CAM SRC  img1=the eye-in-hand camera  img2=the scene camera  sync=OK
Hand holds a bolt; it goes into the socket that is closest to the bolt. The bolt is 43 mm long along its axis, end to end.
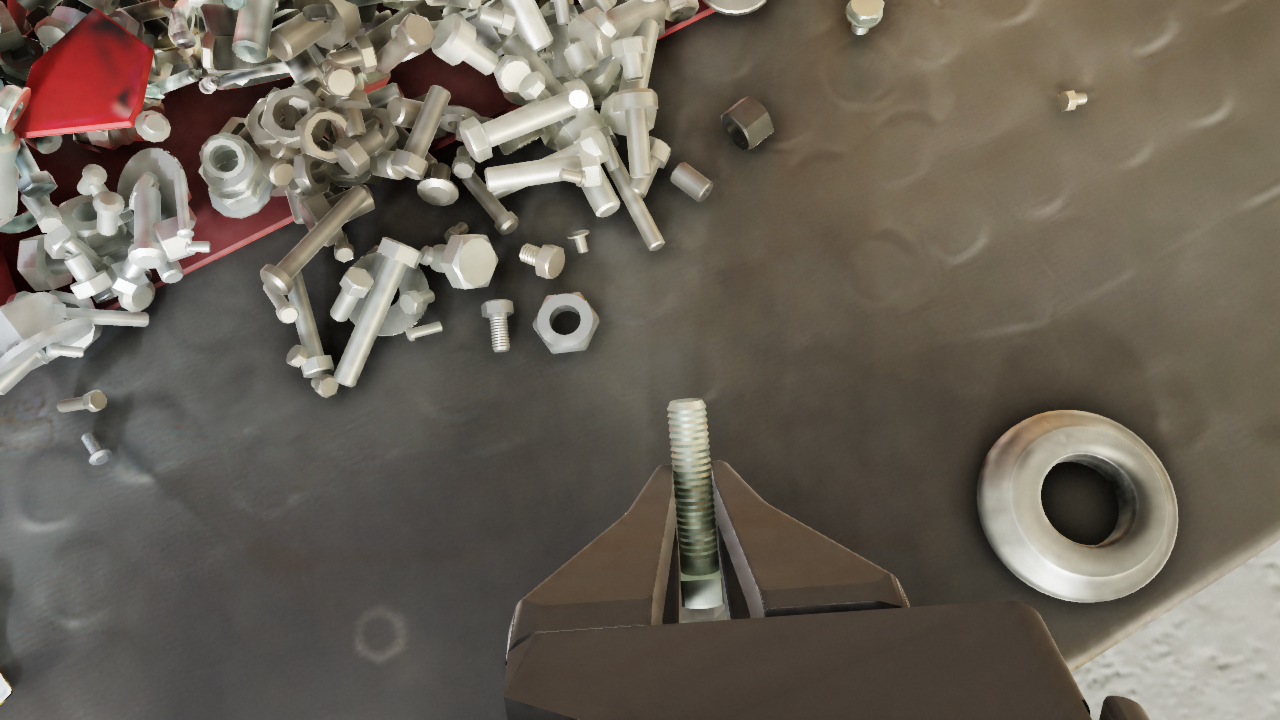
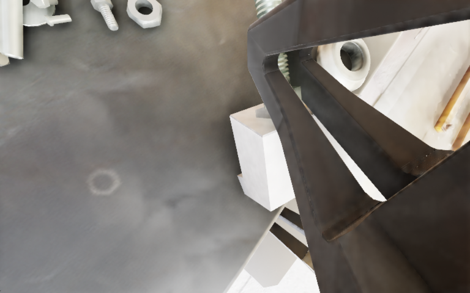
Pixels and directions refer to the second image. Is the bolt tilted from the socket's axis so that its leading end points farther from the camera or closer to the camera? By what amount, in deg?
6 deg closer
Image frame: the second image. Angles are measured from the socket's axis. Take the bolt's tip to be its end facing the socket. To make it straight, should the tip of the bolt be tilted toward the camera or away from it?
The tip should be tilted 6° away from the camera.
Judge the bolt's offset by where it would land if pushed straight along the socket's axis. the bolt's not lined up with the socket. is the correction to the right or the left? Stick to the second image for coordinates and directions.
to the left
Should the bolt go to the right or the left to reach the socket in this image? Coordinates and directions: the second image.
The left
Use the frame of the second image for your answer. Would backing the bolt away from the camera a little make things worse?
No
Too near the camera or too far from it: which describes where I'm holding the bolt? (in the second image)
Too near the camera.
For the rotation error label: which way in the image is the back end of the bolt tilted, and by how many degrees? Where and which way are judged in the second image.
Left, 5°
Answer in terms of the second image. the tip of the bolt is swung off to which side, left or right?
right
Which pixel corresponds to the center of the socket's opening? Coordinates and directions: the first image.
(693, 603)
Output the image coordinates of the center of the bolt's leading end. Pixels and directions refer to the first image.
(702, 598)
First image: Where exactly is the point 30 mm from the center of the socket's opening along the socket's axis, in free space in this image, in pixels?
(683, 473)
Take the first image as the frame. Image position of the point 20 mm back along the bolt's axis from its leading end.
(695, 507)
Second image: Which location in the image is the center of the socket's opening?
(272, 111)
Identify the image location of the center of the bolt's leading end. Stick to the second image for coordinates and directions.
(281, 105)
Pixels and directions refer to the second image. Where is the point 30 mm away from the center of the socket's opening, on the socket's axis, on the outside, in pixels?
(267, 26)
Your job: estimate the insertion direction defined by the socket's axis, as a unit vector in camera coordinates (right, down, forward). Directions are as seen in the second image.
[0.18, 0.83, 0.52]
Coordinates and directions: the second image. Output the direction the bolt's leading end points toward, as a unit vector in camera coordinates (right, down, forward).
[0.25, 0.88, 0.41]
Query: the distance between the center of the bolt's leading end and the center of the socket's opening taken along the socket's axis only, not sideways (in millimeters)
2.8
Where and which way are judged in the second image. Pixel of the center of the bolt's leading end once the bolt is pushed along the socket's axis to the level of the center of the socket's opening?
(282, 111)
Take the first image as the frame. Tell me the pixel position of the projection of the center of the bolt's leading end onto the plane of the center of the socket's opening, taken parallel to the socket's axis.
(703, 610)
